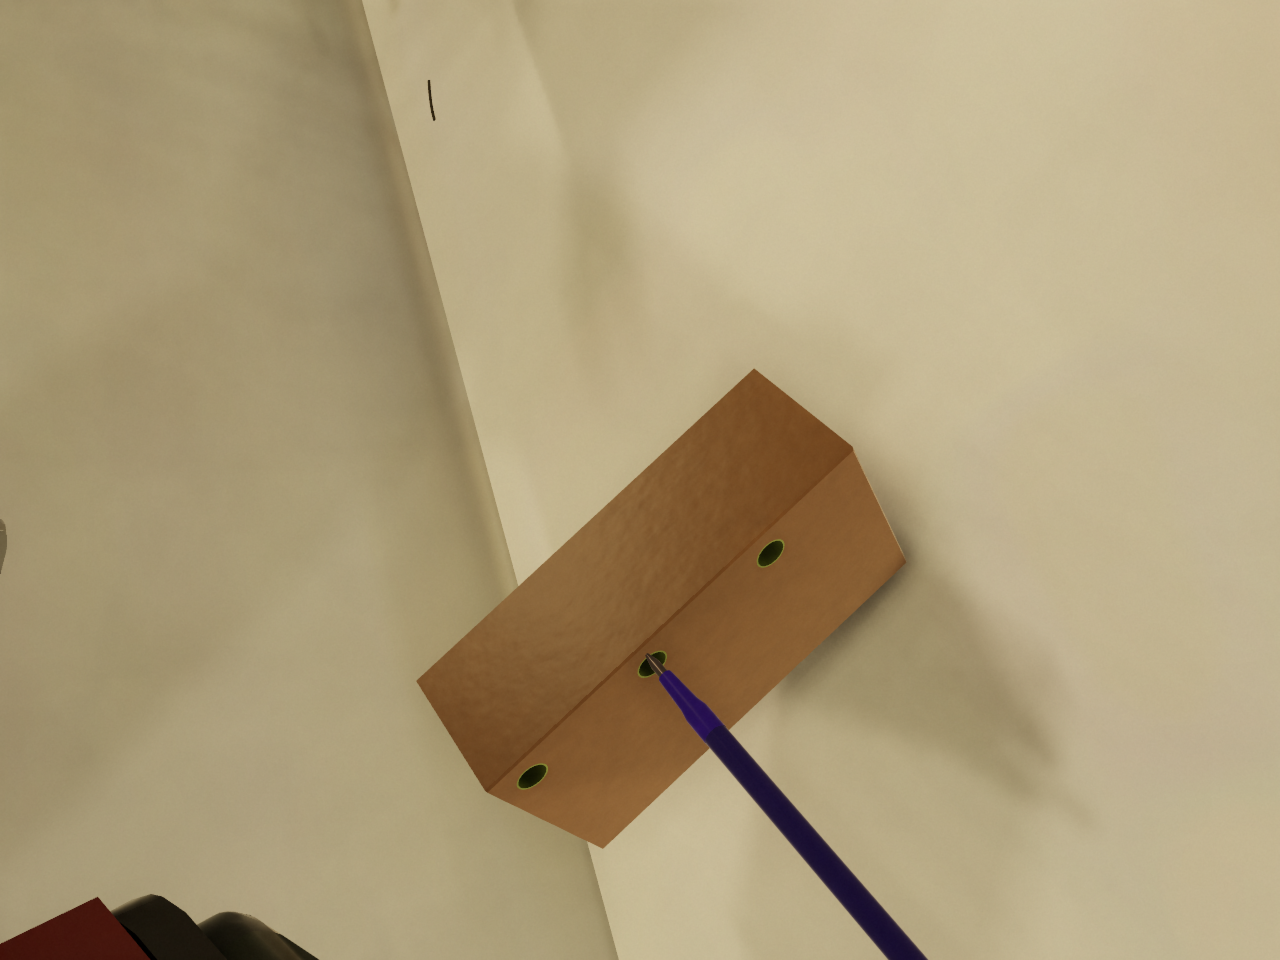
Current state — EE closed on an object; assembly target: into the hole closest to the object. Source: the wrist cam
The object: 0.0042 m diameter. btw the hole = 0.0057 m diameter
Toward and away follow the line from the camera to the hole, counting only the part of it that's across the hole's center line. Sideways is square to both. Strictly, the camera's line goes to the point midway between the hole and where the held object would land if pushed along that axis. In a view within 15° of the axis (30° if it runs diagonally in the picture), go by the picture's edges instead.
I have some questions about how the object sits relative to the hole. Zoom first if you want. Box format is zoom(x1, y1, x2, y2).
zoom(520, 570, 770, 820)
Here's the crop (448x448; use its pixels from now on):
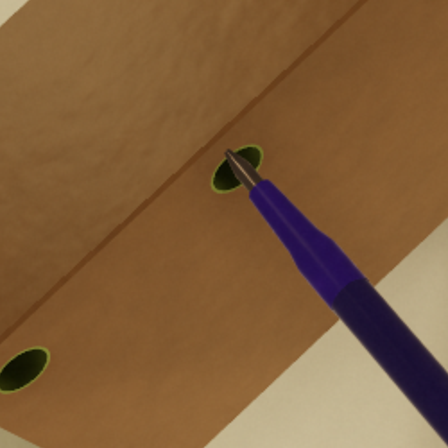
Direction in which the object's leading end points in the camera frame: [-0.55, -0.55, 0.63]
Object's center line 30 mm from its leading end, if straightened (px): (424, 385)
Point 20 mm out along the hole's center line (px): (357, 312)
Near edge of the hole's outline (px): (227, 157)
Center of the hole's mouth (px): (237, 168)
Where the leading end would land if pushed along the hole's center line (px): (207, 128)
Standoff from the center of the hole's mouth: 3.4 mm
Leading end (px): (227, 151)
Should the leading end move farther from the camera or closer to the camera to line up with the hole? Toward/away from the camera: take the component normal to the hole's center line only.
Farther
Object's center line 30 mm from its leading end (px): (424, 382)
